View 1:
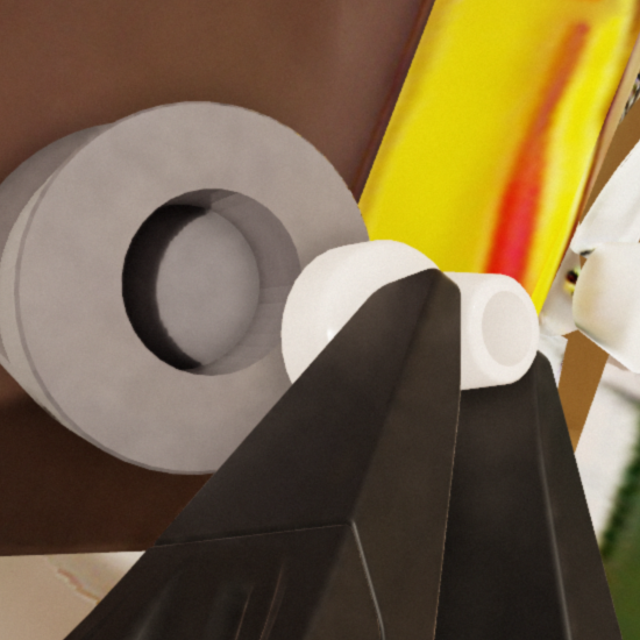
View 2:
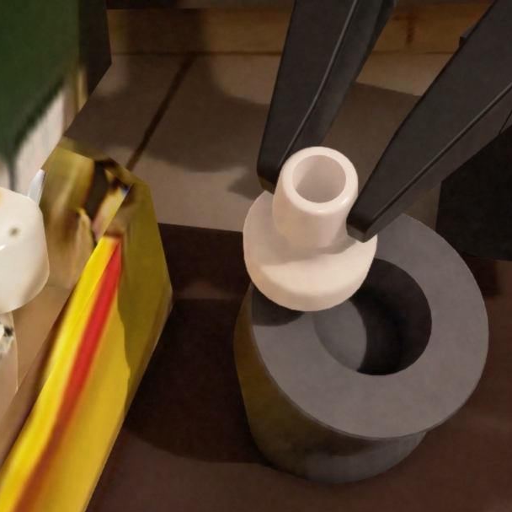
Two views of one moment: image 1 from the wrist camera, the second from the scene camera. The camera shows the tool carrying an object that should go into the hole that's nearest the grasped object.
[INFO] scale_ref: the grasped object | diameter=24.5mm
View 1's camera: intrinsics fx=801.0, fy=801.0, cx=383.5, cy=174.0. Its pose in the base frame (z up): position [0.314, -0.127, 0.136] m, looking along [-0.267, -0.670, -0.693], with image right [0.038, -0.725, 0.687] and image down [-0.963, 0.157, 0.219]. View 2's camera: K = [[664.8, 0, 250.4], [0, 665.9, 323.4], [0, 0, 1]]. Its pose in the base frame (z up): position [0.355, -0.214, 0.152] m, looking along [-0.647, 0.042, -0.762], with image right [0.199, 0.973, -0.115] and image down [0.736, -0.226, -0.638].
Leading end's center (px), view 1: [353, 334]
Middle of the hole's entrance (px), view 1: [216, 280]
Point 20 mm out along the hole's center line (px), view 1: [271, 271]
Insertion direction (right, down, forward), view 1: [-0.50, 0.16, 0.85]
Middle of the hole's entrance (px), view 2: [372, 314]
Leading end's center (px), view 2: [307, 252]
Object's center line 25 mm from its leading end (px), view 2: [317, 189]
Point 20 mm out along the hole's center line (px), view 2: [407, 278]
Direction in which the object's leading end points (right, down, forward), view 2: [0.02, 0.30, 0.95]
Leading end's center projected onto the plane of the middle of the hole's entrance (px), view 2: [295, 272]
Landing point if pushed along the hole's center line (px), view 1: [321, 334]

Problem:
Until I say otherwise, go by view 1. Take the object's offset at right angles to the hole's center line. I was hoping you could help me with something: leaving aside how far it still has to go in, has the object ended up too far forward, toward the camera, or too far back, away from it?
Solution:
back

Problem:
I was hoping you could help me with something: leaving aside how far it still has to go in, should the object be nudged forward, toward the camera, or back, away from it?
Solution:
forward

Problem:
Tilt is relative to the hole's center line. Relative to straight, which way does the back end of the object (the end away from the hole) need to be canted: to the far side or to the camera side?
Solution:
Camera side

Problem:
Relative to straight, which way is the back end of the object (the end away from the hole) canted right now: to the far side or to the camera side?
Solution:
Far side

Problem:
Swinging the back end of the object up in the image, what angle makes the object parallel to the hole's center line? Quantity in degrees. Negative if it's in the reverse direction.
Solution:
-1

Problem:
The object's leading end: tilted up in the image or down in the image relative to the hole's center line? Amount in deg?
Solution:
Down, 1°

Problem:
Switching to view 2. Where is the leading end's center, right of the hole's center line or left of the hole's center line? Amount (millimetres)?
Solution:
Left, 16.1 mm

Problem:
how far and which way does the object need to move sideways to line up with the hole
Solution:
16.1 mm right
